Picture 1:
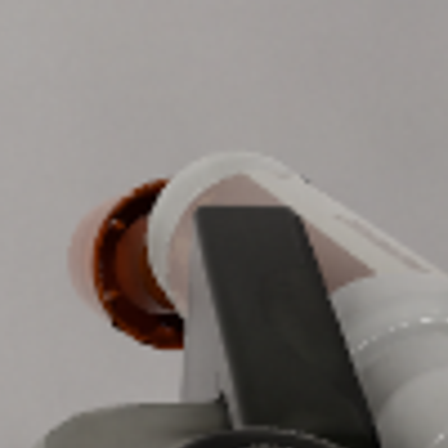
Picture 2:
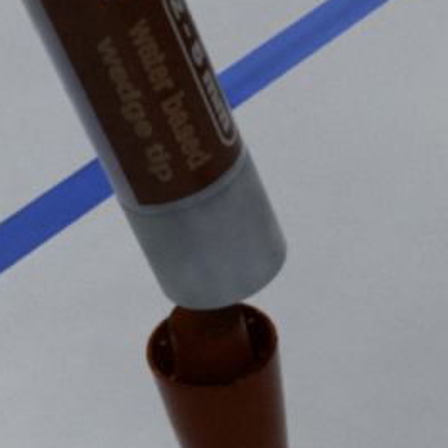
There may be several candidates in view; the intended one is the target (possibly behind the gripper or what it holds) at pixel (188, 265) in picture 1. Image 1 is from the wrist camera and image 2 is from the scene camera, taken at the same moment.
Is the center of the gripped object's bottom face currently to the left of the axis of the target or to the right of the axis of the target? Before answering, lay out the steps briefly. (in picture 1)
Leading end at x=234, y=238, target at x=188, y=265
Gap along the axis ≈ 7.7 mm
Pushed straight on, it lands at x=215, y=237
Its miss has a component of 26.8 px to the right
Scale that way ≈ 9.53 px/mm
Offset = 26.8 / 9.53 = 2.8 mm
Answer: Right

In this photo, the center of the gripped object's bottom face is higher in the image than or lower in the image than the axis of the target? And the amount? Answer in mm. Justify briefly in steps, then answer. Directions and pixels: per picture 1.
Leading end at x=234, y=238, target at x=188, y=265
Gap along the axis ≈ 7.7 mm
Pushed straight on, it lands at x=215, y=237
Its miss has a component of 28.0 px toward the top of the picture
Scale that way ≈ 9.74 px/mm
Offset = 28.0 / 9.74 = 2.9 mm
Answer: Higher, 2.9 mm

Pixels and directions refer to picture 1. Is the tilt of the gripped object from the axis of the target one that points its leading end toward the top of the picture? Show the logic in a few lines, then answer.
Leading end at x=234, y=238
50 mm back along its center line: x=320, y=322
If it were straight, that would be at x=390, y=245
The difference has a component of 76.1 px toward the bottom of the picture
At about 12.6 px/mm, that's 76.1 / 12.6 = 6.0 mm
Its rear end leans asin(6.0 / 50) = 7° that way, so its leading end points toward the top of the picture
Answer: Yes

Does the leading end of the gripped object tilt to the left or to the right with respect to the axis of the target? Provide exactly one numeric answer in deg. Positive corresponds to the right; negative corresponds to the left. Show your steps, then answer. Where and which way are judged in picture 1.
Leading end at x=234, y=238
50 mm back along its center line: x=320, y=322
If it were straight, that would be at x=390, y=245
The difference has a component of 68.2 px to the left
At about 12.24 px/mm, that's 68.2 / 12.24 = 5.6 mm
Its rear end leans asin(5.6 / 50) = 6° that way, so its leading end points to the right
Answer: 6
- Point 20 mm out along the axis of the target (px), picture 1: x=237, y=270
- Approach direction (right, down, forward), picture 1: [-0.12, 0.01, 0.99]
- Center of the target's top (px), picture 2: x=203, y=313
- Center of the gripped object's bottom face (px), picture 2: x=223, y=264
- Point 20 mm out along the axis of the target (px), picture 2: x=174, y=194
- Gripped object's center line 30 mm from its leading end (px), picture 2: x=139, y=79
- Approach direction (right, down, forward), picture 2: [0.27, 0.83, 0.49]
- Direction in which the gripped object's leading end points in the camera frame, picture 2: [0.43, 0.79, 0.44]
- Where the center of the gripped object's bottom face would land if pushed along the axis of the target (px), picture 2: x=233, y=309
